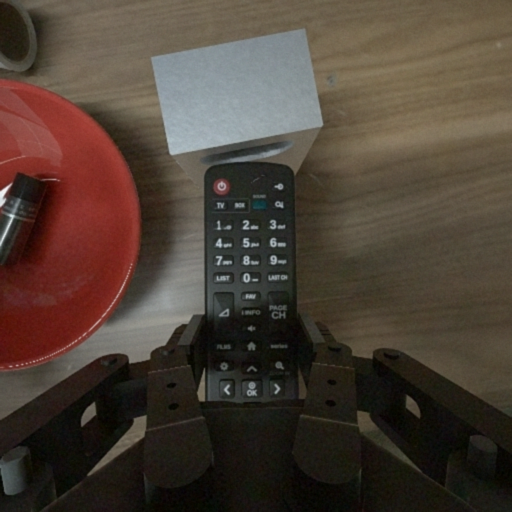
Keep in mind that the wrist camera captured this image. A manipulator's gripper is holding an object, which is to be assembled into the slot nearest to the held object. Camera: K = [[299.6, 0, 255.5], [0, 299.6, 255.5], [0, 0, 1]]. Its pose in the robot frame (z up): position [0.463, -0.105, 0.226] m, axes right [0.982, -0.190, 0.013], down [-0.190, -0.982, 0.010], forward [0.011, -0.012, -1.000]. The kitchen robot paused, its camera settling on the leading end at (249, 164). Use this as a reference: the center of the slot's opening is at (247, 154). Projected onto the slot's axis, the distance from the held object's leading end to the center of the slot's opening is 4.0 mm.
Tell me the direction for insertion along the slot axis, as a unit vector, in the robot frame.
[0.00, 1.00, 0.00]
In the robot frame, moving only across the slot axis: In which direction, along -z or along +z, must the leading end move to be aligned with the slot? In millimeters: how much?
2.1 mm +z
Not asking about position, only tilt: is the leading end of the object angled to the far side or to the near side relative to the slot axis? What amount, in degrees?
1 deg to the far side
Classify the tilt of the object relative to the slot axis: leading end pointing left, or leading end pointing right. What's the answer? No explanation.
right
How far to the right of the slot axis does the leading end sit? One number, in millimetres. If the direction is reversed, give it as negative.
0.3
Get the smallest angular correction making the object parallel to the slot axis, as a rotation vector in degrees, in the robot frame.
[1, 0, 10]
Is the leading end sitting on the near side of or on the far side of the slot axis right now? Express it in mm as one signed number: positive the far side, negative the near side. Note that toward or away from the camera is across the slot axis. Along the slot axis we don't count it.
2.2
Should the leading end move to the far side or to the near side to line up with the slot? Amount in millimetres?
2.2 mm to the near side
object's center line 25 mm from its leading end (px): (250, 213)
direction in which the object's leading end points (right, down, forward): [-0.01, -1.00, 0.00]
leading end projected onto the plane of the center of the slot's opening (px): (247, 156)
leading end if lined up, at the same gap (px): (248, 162)
